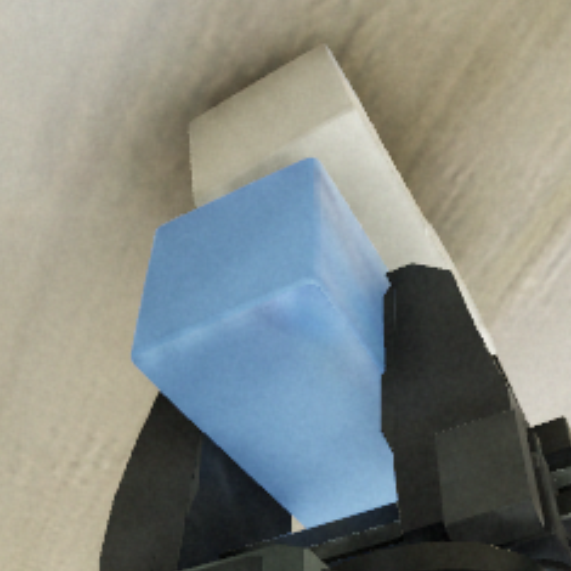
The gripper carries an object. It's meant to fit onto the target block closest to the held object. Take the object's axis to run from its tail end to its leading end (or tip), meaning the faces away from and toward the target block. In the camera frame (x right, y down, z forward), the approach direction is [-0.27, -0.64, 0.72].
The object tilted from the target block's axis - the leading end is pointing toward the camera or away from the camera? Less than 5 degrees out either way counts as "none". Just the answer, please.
none

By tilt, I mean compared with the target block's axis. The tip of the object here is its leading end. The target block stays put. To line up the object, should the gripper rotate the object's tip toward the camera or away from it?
Rotate the tip 3° away from the camera.
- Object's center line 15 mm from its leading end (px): (327, 384)

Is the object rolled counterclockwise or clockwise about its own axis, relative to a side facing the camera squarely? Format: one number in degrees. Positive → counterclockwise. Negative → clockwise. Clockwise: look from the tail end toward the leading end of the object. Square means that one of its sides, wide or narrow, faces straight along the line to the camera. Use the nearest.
+27
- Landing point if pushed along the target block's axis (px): (320, 301)
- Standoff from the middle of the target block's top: 4.4 mm
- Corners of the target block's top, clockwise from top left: (190, 203), (357, 106), (500, 354), (368, 424)
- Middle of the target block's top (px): (362, 287)
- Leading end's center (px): (325, 317)

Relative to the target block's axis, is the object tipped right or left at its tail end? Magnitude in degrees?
10 degrees left

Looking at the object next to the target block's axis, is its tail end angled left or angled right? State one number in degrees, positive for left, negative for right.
+10
